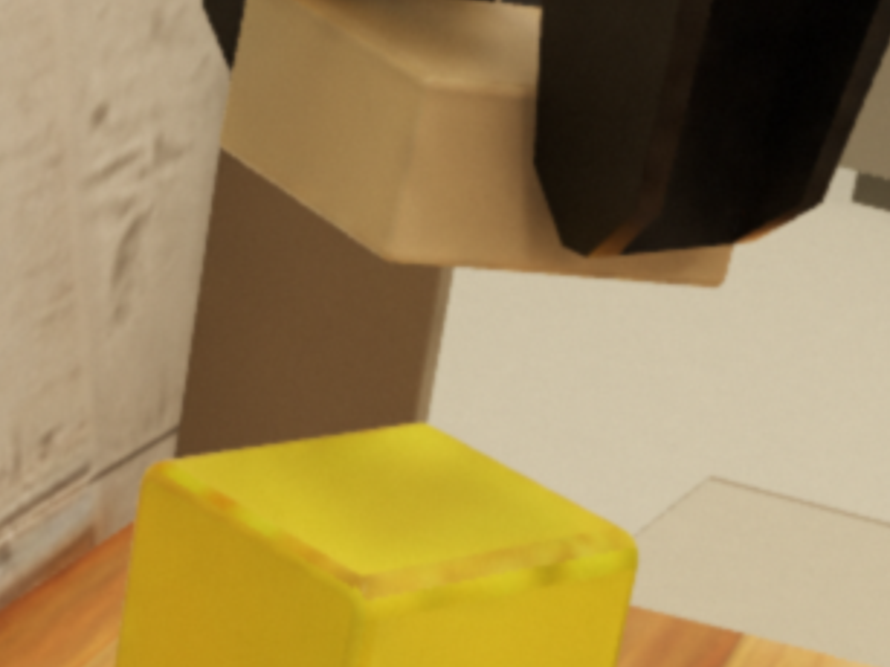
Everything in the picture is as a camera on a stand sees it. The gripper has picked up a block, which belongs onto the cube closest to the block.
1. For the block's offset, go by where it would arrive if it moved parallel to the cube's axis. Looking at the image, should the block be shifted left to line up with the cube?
Yes
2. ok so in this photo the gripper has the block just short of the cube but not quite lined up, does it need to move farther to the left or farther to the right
farther to the left
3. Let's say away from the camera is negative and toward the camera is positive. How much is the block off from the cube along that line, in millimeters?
+2.2 mm
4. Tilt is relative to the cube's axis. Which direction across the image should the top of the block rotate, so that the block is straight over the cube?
Left
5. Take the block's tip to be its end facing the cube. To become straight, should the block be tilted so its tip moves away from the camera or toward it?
It should be tilted so its tip moves away from the camera.
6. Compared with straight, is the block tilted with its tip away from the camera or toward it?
It's tilted with its tip toward the camera.
